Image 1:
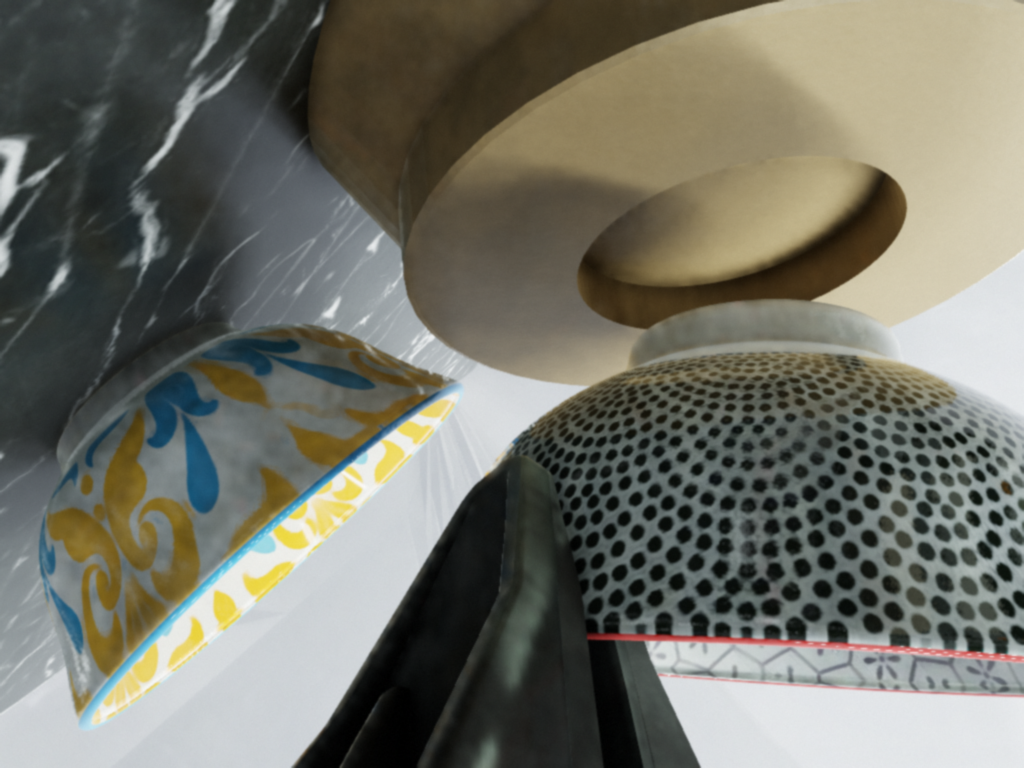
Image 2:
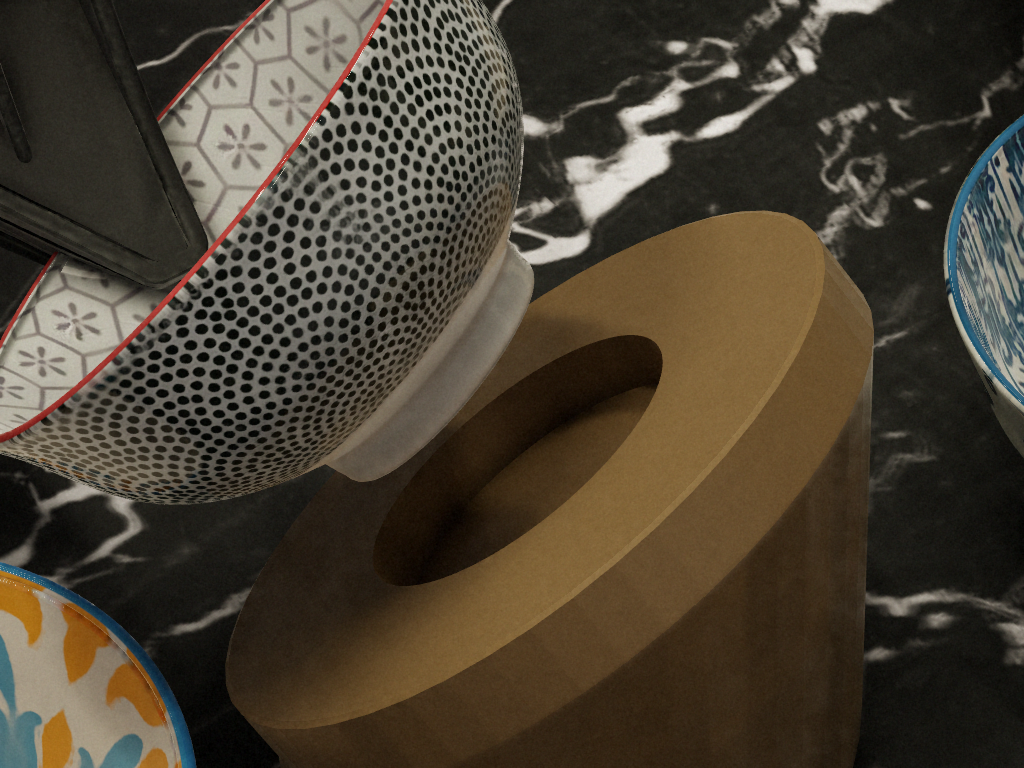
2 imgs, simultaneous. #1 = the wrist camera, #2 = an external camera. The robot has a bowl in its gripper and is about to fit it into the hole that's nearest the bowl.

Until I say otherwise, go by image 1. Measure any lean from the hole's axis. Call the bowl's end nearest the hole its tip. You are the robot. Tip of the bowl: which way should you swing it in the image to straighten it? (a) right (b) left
b
